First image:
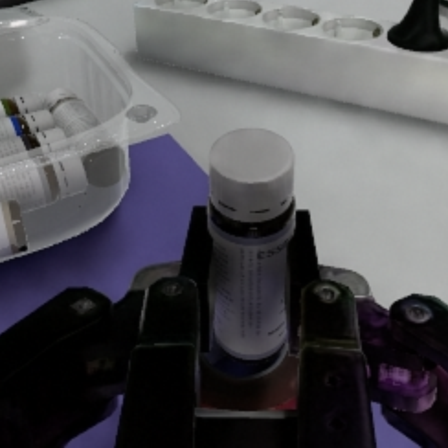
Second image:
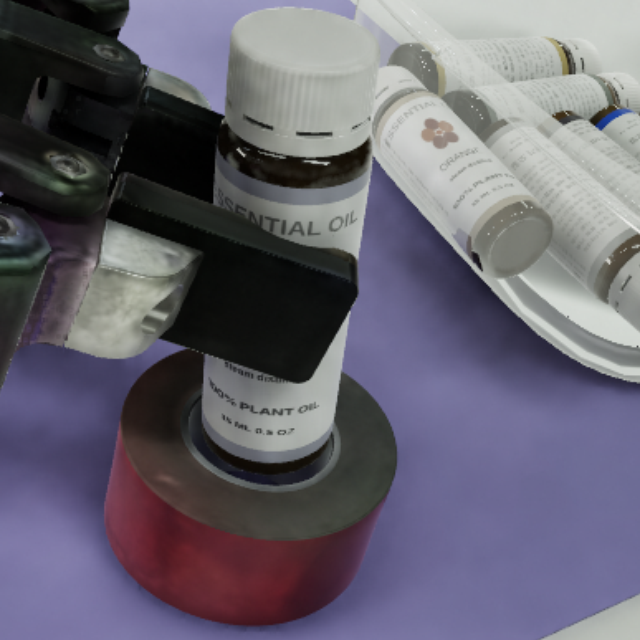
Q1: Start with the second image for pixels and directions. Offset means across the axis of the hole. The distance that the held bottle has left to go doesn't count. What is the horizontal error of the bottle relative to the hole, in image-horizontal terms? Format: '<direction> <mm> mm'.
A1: right 1.0 mm

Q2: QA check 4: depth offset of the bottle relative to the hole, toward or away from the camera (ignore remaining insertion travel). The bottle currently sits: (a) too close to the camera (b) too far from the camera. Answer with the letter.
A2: a

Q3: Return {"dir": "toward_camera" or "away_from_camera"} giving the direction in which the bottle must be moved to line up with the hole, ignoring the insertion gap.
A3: {"dir": "away_from_camera"}

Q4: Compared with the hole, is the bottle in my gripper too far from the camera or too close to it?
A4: It's too close to the camera.

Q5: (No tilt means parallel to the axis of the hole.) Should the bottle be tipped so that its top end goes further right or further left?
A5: right
